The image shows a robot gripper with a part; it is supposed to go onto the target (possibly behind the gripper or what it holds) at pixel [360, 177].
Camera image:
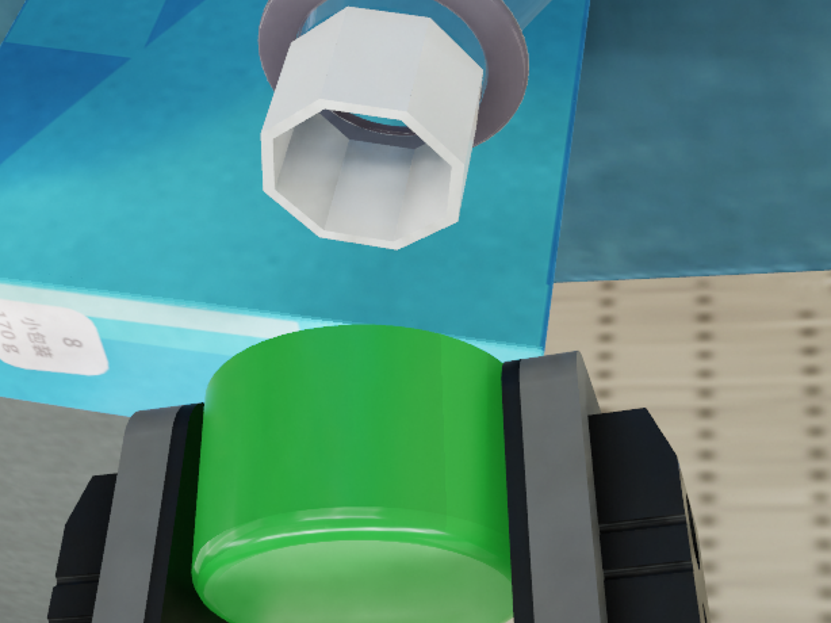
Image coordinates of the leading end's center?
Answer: (363, 407)

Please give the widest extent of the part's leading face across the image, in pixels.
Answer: 320 px

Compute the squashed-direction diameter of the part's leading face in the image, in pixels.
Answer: 152 px

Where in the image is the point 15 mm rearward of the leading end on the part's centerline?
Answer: (363, 556)

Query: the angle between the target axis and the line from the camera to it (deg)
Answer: 47.9°

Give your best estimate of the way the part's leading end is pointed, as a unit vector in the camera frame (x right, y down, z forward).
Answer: [0.03, -0.82, 0.57]

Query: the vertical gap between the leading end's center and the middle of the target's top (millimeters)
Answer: 35 mm

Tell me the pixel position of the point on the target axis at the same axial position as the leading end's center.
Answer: (294, 427)

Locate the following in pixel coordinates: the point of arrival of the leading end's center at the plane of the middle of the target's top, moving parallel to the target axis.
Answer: (422, 152)

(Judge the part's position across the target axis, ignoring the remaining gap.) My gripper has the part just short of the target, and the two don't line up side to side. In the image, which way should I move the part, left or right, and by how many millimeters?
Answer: Left, 6 mm

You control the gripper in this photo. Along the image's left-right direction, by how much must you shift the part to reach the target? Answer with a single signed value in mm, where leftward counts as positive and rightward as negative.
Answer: +6 mm

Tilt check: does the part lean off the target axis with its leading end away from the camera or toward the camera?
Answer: Toward

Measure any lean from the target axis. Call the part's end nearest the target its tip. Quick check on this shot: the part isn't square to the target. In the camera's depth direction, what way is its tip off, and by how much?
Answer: Toward the camera, 3.8°

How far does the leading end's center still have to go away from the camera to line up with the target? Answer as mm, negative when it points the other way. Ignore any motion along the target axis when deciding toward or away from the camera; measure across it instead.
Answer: 7

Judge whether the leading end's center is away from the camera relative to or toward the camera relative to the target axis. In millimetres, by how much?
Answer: Toward, 7 mm

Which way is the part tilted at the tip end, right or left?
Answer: Left
